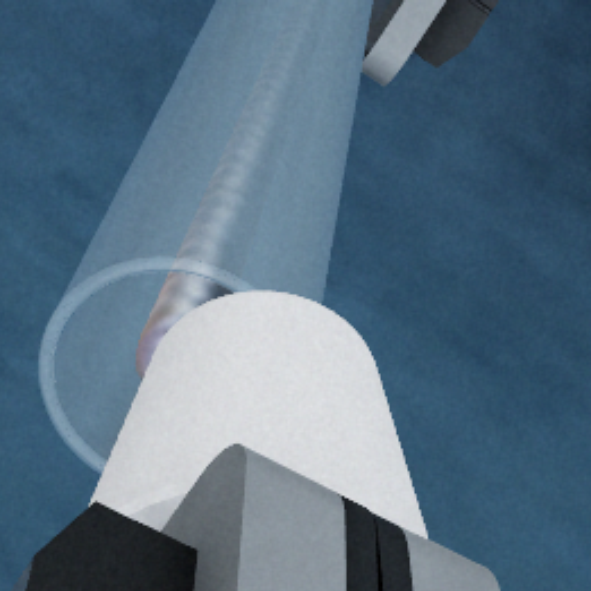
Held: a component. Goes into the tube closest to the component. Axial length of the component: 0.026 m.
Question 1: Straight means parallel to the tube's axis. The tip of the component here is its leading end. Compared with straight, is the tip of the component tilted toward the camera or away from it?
The tip is tilted 2° toward the camera.

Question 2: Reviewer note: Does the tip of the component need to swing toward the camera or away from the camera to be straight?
The tip needs to swing 2° away from the camera.

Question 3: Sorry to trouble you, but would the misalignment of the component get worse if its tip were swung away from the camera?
No

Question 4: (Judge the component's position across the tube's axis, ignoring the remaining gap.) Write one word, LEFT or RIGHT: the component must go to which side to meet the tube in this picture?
LEFT

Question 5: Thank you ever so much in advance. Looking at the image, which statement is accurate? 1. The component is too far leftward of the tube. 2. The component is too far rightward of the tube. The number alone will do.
2

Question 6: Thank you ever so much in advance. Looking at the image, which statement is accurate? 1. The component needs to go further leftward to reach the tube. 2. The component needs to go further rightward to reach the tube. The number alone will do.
1

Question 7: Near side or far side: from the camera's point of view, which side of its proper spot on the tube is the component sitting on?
Near side

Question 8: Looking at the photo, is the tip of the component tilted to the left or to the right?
To the left.
